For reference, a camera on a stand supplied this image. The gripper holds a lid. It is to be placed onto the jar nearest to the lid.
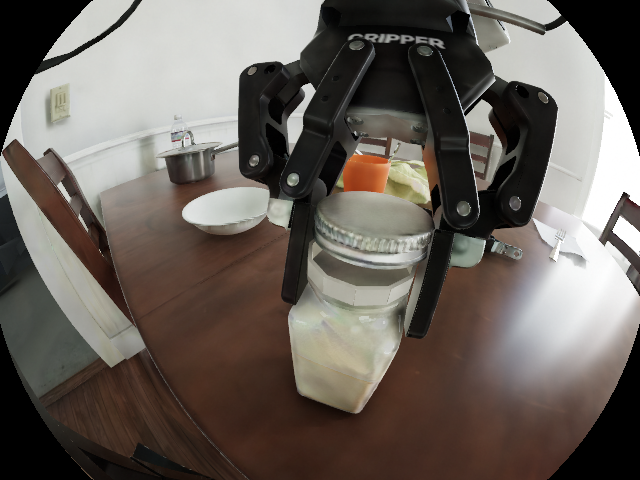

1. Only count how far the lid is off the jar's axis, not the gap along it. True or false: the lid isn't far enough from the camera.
False

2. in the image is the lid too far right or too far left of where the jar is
too far right

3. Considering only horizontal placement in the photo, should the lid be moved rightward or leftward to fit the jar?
It should be moved leftward.
